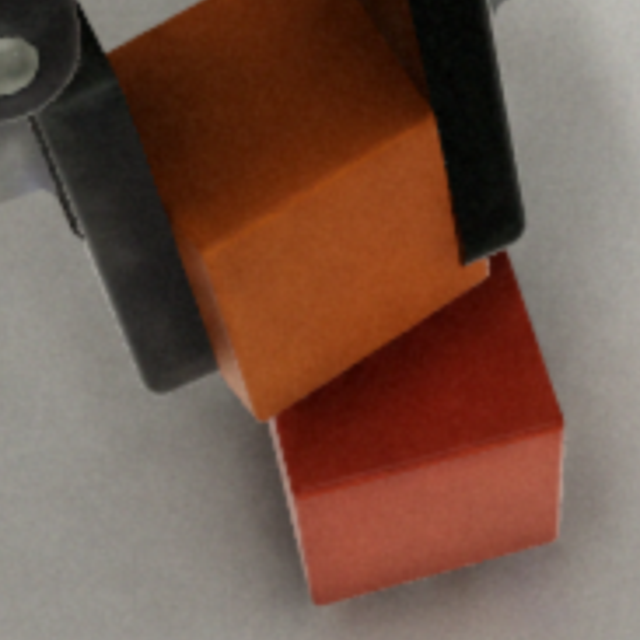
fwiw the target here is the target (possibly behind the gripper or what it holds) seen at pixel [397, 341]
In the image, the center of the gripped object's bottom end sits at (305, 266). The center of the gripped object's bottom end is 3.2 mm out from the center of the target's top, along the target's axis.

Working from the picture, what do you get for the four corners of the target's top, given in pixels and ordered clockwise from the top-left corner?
(234, 260), (492, 198), (569, 426), (292, 500)
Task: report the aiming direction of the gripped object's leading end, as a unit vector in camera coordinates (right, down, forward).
[0.08, 0.69, 0.72]
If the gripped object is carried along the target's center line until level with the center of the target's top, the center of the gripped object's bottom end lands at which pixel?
(307, 283)
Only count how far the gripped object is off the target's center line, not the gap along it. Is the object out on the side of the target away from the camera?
Yes
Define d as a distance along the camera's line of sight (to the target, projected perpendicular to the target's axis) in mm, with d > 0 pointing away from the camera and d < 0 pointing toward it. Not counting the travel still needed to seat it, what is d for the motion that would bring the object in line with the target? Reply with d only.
-7.5
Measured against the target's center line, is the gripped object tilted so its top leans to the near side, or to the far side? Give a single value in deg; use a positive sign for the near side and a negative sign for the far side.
-6.2
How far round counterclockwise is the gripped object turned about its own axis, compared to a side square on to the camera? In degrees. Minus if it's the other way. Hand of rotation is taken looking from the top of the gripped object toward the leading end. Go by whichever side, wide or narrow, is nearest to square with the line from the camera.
20.6
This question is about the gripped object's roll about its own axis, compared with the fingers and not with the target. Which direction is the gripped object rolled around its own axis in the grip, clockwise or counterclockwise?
counterclockwise
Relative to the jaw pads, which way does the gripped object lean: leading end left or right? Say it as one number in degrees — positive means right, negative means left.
-0.3
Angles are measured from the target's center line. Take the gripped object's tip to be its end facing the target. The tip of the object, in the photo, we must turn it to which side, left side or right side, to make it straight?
left
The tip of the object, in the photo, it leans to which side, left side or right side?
right
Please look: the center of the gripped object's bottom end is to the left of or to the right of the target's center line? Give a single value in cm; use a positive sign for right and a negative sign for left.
-0.78
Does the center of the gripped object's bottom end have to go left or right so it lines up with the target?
right
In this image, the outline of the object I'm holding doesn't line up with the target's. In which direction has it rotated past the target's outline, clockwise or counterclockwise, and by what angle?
Counterclockwise, 20.5°.
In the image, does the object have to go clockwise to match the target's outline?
Yes.
